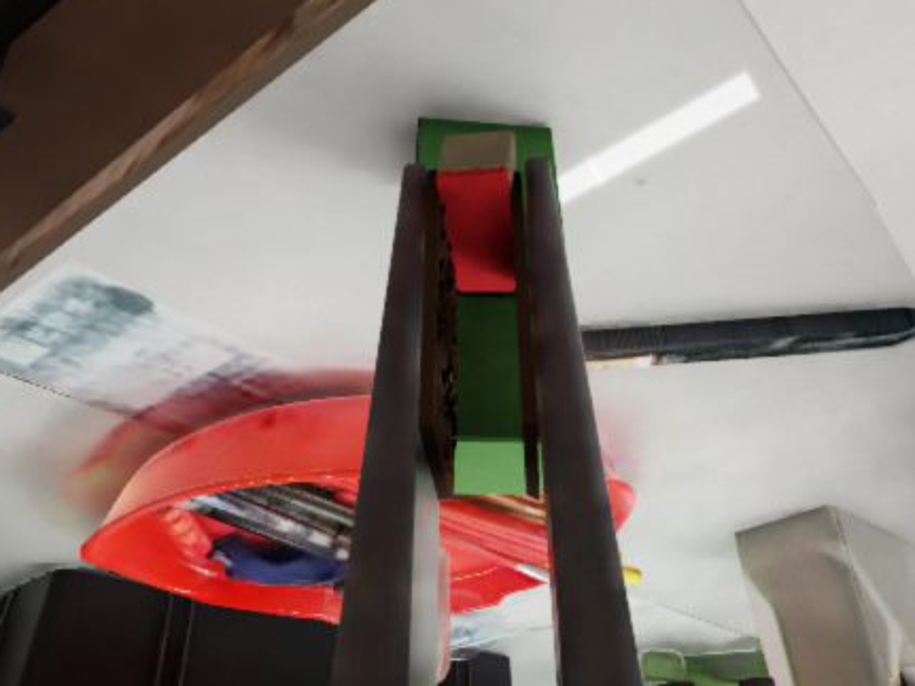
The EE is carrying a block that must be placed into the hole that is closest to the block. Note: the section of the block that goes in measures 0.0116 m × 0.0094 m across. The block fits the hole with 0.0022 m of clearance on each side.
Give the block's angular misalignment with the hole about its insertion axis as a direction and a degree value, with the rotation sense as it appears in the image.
clockwise 9 deg
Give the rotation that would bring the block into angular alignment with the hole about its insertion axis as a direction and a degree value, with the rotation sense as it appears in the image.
anticlockwise 9 deg
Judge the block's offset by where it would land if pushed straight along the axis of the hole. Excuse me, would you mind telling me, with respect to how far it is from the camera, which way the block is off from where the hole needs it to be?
Too near the camera
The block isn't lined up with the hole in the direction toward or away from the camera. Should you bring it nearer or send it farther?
Farther
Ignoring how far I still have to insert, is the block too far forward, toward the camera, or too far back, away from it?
It's too far forward.
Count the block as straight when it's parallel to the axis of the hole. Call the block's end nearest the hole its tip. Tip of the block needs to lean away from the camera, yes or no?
No
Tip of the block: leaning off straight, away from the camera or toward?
Away
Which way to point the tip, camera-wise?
Toward the camera.
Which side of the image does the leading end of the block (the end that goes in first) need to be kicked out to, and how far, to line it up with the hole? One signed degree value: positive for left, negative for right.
11°
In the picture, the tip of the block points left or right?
right
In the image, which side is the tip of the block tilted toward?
Right
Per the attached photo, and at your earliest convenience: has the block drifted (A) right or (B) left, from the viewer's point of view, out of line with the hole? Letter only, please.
A
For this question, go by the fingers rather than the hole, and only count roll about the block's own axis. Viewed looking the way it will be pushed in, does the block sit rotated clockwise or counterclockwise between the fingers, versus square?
clockwise
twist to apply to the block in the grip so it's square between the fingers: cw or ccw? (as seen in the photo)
ccw
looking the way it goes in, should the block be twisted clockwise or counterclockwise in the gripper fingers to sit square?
counterclockwise
